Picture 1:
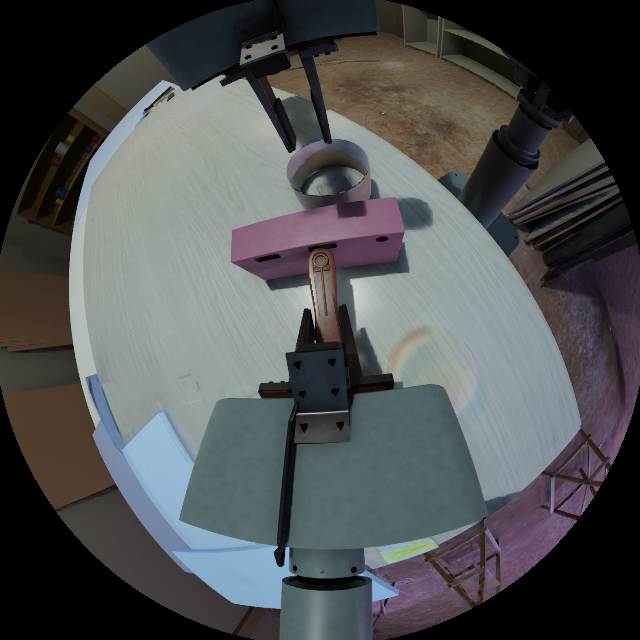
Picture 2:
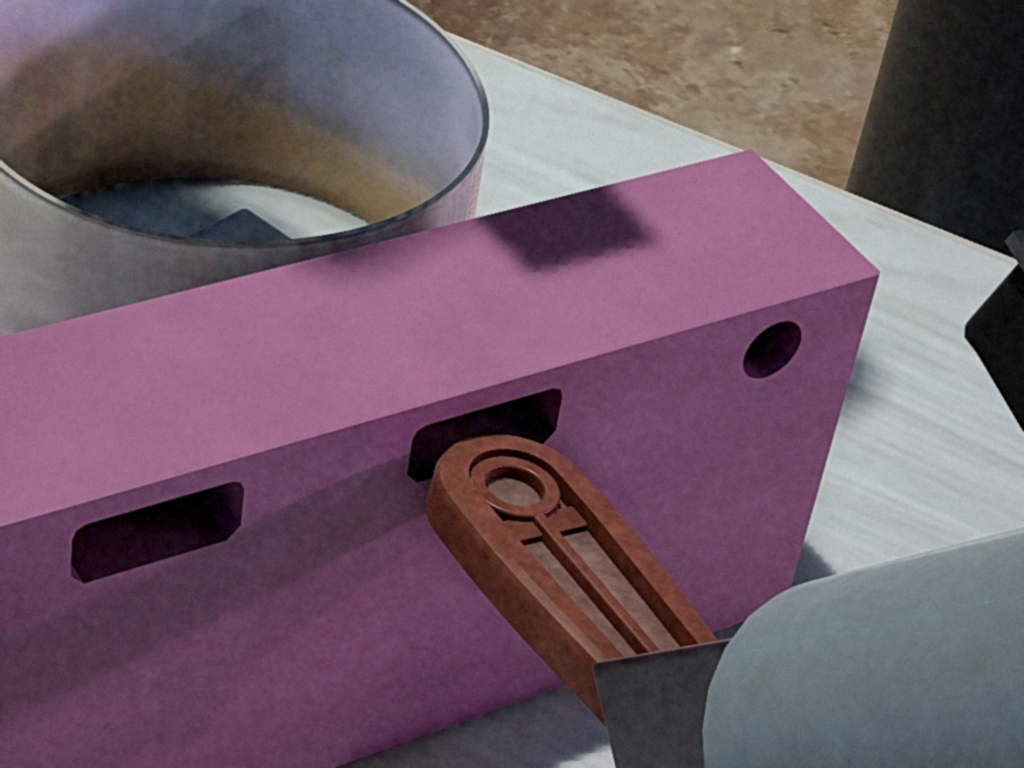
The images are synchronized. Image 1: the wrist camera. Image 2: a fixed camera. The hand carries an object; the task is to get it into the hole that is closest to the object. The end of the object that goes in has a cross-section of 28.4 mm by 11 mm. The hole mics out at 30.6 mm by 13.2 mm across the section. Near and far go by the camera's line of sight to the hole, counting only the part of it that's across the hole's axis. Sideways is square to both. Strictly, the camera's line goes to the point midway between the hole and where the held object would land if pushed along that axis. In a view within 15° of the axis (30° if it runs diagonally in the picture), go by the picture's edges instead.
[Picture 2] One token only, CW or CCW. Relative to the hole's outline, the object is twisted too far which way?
CW
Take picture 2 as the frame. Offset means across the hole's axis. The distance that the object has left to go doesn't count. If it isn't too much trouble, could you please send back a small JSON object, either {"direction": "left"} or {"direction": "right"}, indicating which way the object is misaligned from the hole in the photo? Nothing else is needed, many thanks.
{"direction": "left"}
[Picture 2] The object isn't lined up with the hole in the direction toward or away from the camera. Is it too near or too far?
Too far
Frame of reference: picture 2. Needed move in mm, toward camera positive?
0.7 mm
